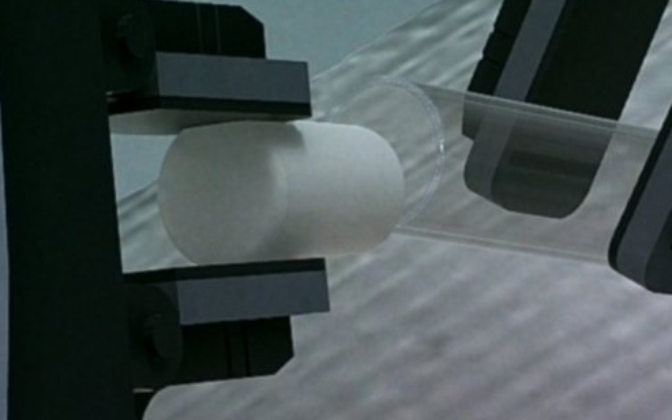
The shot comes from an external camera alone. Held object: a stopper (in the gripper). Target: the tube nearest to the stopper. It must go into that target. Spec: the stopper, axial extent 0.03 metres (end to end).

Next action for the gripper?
Swing the stopper's back end 6° toward the top of the picture, pivoting on its leading end. Shift the stopper 5 mm toward the top of the picture and 2 mm to the far side. Then slide it straight in.
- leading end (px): x=355, y=189
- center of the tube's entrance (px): x=377, y=153
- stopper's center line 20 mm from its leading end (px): x=264, y=191
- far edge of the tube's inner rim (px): x=321, y=144
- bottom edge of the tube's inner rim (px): x=365, y=222
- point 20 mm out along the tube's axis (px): x=285, y=137
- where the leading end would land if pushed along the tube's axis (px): x=383, y=194
